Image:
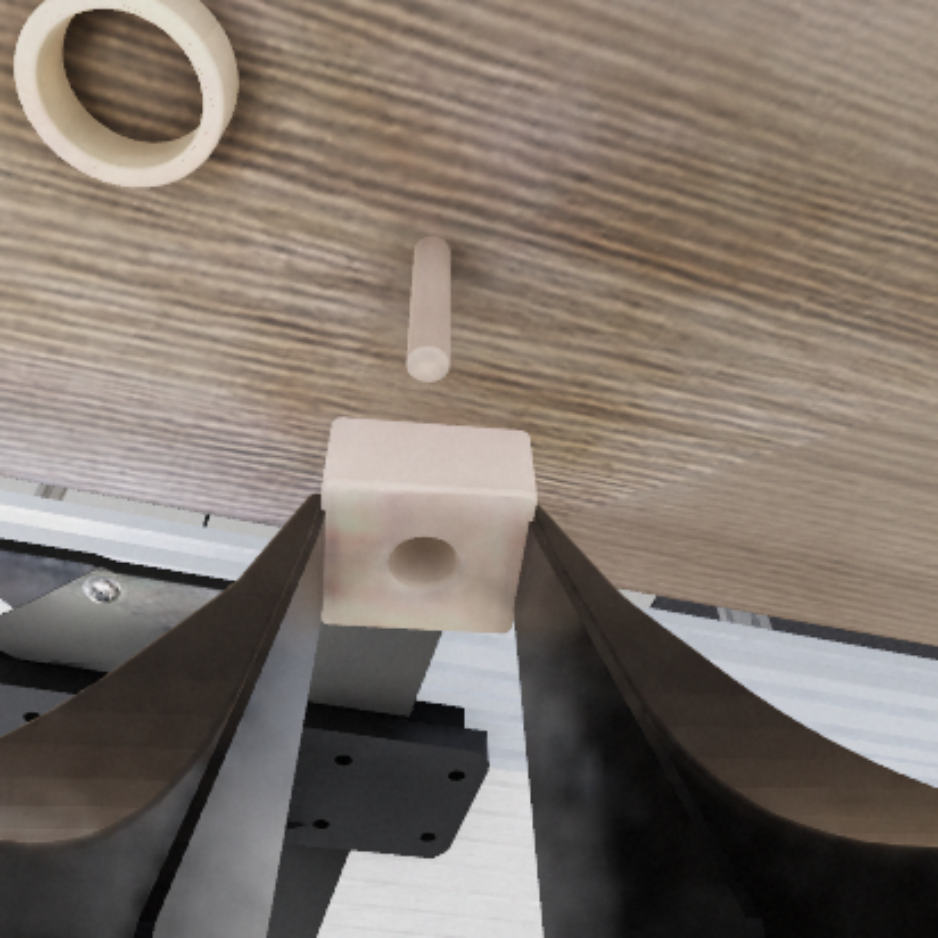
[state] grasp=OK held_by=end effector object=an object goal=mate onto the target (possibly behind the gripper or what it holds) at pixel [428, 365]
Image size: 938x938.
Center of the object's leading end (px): (425, 495)
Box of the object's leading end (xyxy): [327, 415, 531, 565]
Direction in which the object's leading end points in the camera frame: [-0.06, -0.56, 0.83]
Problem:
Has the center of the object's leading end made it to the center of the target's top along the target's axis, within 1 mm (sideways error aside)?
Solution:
No
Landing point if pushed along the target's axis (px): (430, 349)
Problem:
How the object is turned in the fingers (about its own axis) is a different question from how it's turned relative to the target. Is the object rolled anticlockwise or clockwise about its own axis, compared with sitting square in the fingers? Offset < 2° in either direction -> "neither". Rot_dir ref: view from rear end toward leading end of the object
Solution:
neither
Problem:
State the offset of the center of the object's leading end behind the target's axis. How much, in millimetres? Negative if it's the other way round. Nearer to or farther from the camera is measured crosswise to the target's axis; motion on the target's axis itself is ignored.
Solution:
-3.8
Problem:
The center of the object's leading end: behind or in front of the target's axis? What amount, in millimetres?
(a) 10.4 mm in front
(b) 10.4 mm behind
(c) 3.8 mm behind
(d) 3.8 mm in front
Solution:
d
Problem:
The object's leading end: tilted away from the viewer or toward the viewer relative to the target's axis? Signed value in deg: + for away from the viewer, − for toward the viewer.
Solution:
+1
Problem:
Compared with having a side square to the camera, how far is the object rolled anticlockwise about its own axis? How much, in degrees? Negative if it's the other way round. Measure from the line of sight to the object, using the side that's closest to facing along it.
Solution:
-4
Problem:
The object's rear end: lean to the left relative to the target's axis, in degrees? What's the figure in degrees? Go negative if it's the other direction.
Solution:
0
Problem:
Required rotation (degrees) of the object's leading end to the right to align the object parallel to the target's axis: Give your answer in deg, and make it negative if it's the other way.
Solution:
0
